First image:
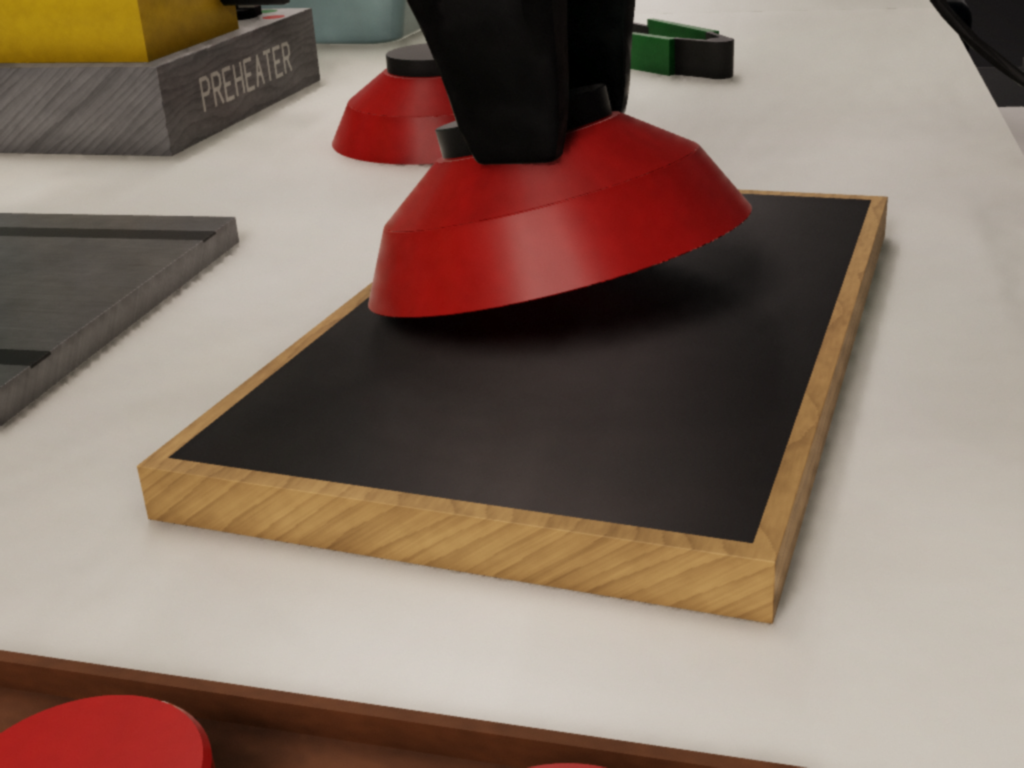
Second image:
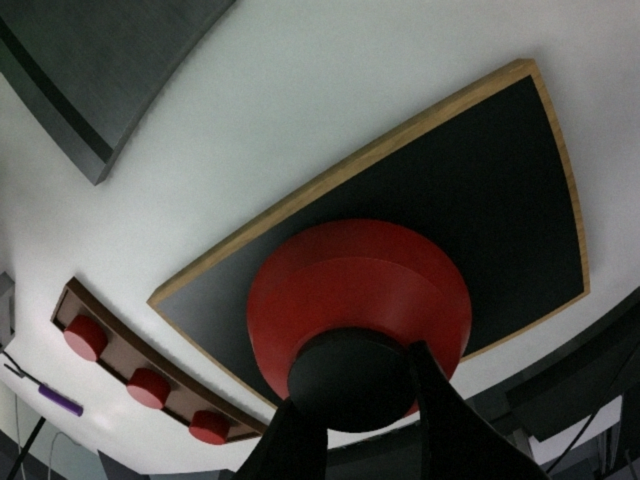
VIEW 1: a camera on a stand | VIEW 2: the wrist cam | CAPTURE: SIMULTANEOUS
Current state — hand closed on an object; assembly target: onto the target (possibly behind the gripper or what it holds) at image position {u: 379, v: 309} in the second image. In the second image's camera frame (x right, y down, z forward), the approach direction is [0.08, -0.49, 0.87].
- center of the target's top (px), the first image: [592, 302]
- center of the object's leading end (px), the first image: [556, 252]
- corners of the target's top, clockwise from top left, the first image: [133, 466], [504, 177], [889, 196], [777, 563]
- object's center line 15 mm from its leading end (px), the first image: [543, 199]
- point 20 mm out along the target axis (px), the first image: [590, 234]
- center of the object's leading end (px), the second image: [357, 333]
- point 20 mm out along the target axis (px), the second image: [382, 339]
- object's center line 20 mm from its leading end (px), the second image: [355, 359]
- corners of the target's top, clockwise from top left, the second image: [144, 302], [534, 56], [591, 293], [289, 420]
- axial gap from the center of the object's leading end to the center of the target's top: 17 mm
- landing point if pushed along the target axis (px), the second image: [357, 308]
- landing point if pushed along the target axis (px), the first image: [559, 311]

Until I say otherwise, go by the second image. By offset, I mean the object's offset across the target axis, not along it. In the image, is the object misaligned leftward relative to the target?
Yes

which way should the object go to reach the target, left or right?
right

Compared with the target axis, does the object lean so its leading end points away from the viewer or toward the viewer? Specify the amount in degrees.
14° away

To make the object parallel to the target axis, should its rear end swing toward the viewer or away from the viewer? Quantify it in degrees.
14° away

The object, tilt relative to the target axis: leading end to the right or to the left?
right

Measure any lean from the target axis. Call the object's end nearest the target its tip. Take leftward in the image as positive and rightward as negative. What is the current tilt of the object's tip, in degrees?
-2°

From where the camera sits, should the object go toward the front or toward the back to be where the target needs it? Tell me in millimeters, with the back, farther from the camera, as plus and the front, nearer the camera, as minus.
+2 mm

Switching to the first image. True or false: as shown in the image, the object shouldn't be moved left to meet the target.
True

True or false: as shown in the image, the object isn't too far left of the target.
False
